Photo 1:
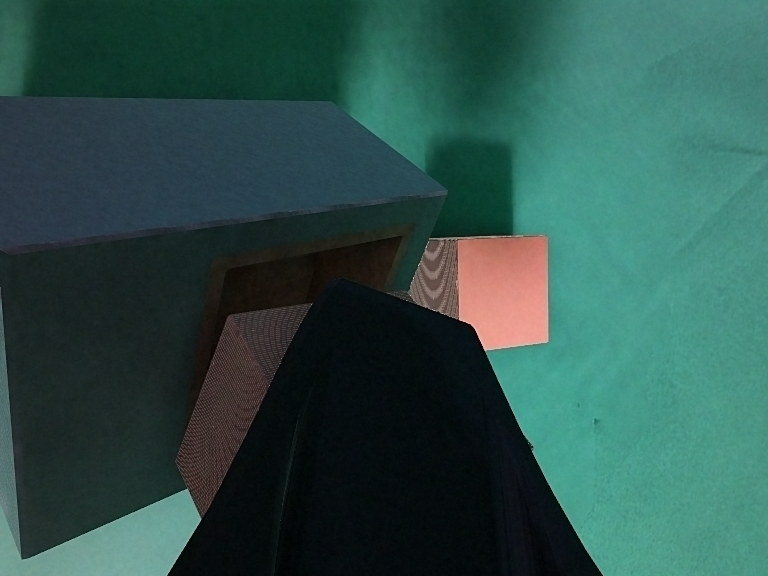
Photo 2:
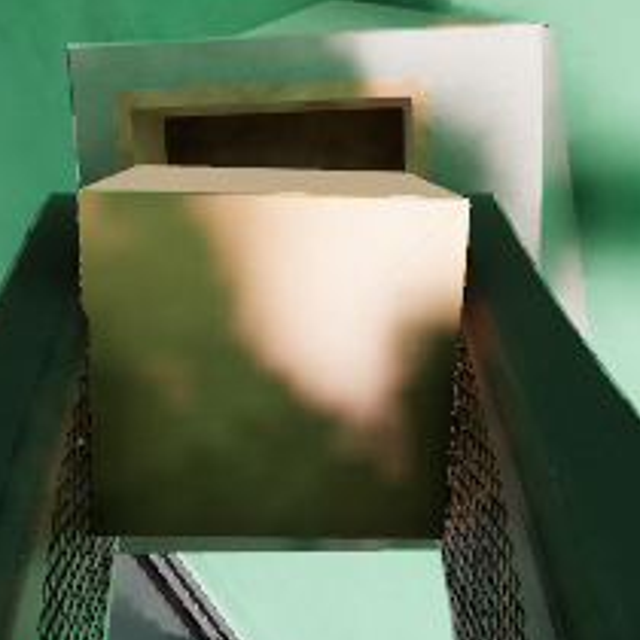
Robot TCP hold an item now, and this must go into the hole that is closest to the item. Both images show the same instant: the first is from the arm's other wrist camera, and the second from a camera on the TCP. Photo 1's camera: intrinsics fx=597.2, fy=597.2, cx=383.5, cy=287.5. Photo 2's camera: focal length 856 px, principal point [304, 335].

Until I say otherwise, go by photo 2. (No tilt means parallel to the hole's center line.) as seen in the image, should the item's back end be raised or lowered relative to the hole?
it should be raised.
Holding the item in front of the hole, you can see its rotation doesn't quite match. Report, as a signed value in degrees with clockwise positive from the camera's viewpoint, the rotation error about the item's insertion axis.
+4 degrees
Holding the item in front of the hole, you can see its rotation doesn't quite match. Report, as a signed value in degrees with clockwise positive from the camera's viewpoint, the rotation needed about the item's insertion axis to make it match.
-4 degrees
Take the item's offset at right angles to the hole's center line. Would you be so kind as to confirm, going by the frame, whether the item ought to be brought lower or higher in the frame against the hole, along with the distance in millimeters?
Higher, 6.3 mm
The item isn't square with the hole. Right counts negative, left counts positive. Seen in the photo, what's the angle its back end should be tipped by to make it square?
6°
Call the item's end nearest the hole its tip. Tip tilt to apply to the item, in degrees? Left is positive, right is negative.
-6°
